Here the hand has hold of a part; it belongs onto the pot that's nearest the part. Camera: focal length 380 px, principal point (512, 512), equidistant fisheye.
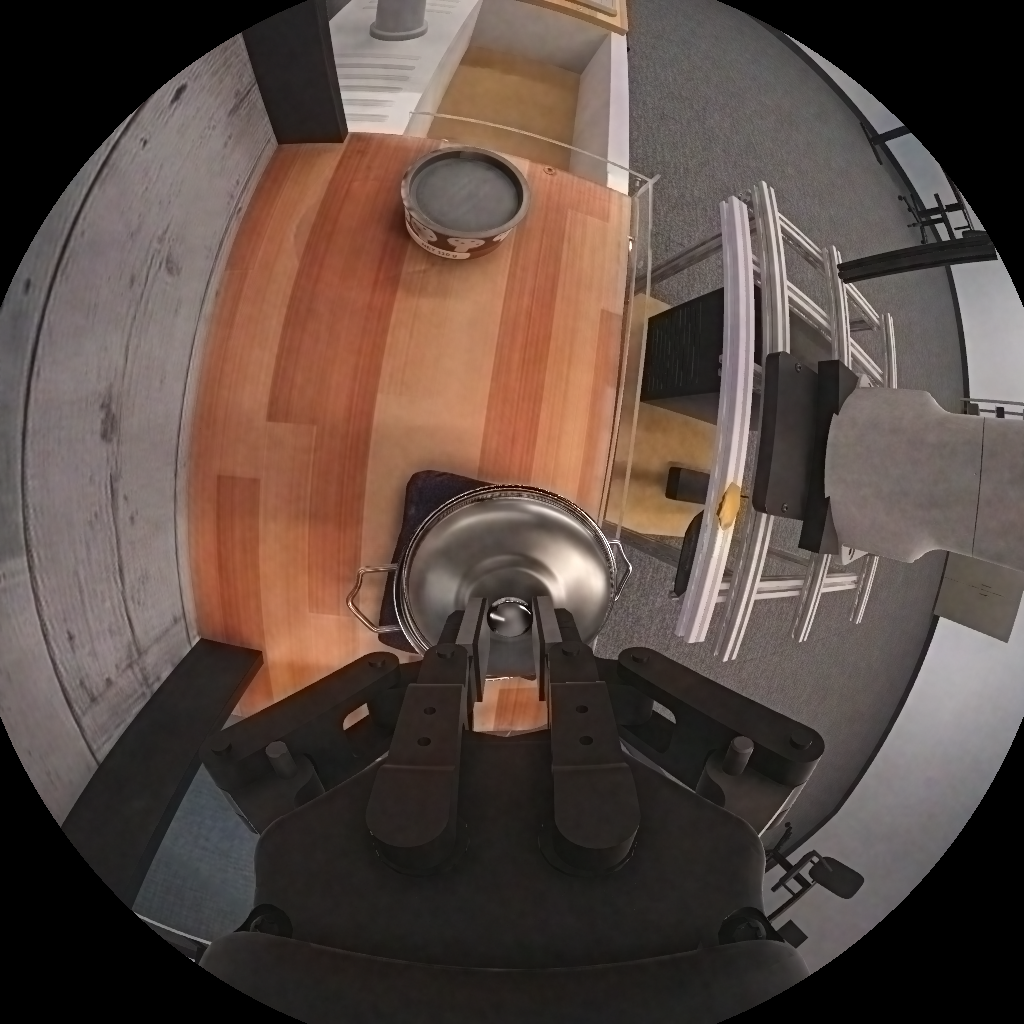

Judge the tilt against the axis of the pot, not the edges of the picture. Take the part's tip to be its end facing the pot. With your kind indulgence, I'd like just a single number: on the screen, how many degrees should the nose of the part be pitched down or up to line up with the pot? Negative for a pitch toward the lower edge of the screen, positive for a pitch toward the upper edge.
-5°

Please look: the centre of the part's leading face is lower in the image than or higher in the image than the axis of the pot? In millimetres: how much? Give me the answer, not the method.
7.1 mm higher
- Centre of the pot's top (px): (500, 591)
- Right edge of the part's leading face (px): (616, 591)
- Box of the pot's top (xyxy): [396, 490, 591, 675]
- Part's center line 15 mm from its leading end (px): (509, 609)
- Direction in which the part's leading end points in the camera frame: [-0.01, -0.26, 0.96]
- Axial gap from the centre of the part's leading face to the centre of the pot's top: 18.4 mm
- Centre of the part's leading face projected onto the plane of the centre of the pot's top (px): (499, 577)
